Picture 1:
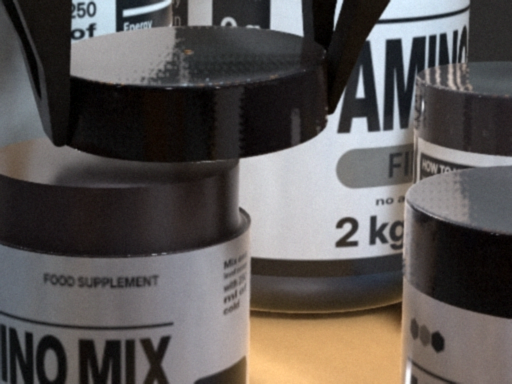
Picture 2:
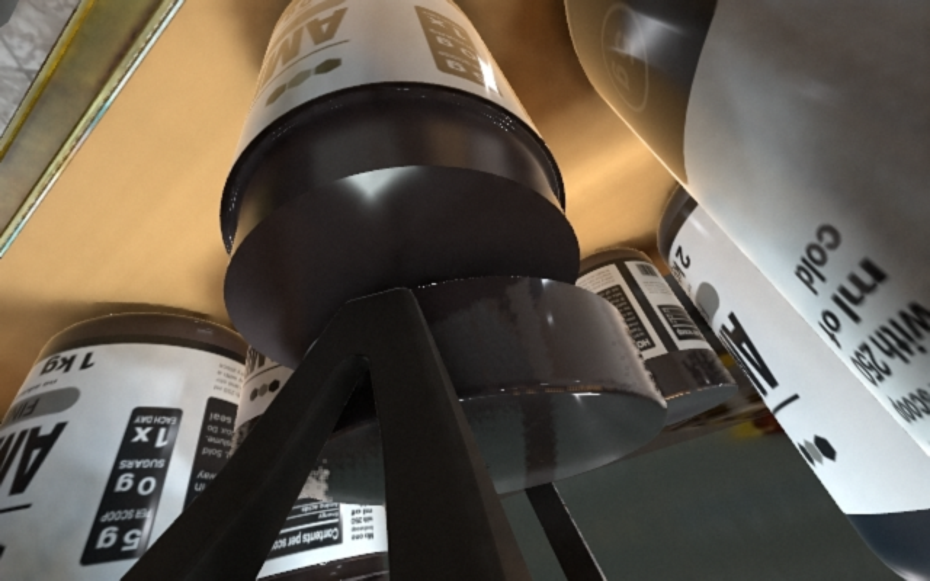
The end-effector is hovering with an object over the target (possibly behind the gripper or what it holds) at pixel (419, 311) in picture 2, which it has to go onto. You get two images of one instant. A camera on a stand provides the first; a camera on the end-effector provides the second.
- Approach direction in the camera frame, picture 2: [-0.20, -0.78, 0.59]
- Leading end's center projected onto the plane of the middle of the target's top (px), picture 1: [189, 151]

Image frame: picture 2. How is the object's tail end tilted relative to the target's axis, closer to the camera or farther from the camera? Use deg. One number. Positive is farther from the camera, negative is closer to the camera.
-2.2

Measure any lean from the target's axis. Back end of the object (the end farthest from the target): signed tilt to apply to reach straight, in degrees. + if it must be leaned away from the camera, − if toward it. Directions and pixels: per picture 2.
2.2°
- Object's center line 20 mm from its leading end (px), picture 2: [479, 448]
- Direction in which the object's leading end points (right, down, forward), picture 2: [-0.14, -0.77, 0.62]

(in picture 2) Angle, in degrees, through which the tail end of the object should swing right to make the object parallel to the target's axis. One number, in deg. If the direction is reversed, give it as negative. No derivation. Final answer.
3.8

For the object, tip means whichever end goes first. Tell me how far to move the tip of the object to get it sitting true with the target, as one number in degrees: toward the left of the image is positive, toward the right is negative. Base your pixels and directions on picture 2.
3.8°
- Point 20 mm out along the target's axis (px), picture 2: [431, 386]
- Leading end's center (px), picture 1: [190, 123]
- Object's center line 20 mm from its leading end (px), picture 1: [188, 65]
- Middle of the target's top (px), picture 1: [113, 158]
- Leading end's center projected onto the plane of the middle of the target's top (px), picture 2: [462, 350]

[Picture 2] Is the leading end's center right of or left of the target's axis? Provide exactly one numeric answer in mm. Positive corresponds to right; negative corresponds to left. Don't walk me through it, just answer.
9.7

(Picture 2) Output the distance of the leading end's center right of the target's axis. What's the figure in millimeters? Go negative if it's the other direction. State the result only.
9.7

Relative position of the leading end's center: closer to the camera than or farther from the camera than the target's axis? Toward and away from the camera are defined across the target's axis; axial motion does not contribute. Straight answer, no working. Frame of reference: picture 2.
Farther

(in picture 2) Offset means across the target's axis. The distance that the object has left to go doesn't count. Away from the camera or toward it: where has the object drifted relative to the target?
Away from it
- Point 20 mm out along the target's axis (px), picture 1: [113, 98]
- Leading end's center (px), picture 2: [468, 378]

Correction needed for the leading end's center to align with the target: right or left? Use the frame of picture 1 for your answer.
Left

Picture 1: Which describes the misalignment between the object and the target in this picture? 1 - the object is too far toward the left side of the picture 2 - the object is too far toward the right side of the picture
2
